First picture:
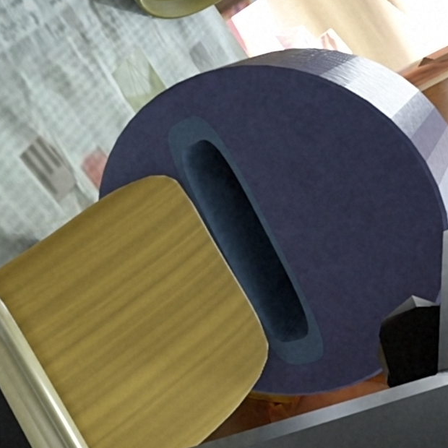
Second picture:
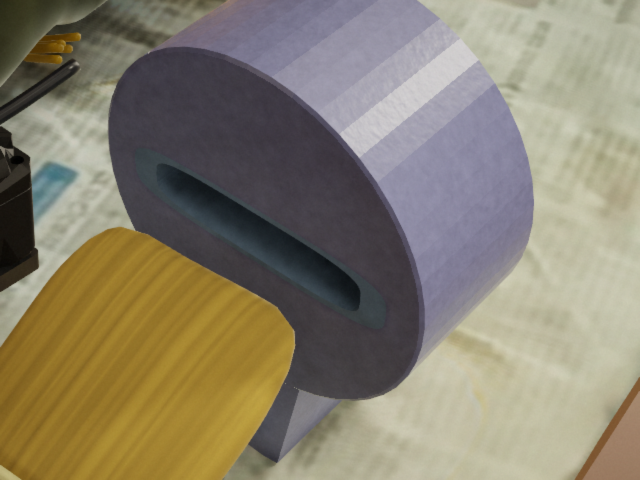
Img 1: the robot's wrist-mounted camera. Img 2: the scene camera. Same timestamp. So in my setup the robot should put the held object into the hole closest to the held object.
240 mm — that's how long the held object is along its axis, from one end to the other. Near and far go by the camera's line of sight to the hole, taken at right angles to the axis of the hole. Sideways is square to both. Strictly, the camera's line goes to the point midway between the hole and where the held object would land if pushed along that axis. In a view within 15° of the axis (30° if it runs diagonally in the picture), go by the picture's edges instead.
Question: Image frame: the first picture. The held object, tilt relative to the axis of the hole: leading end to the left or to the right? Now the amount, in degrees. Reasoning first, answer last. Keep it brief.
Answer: Leading end at [223, 260]
50 mm back along its center line: [78, 368]
If it were straight, that would be at [128, 348]
The difference has a component of 58.8 px to the left
At about 4.45 px/mm, that's 58.8 / 4.45 = 13.2 mm
Its back end leans asin(13.2 / 50) = 15° that way, so its leading end points to the right
Answer: Right, 15°

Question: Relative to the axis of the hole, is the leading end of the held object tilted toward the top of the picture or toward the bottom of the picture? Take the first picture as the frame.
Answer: Up
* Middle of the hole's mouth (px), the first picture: [244, 242]
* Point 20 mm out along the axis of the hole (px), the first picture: [215, 268]
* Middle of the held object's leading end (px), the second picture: [211, 269]
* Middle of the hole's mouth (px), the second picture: [254, 235]
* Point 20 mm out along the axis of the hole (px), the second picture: [193, 283]
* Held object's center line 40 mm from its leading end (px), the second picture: [99, 417]
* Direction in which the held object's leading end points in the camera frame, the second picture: [0.56, -0.77, 0.29]
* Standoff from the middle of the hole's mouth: 14.3 mm
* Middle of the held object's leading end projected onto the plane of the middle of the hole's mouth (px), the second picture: [253, 235]
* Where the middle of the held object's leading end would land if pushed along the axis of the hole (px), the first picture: [243, 242]
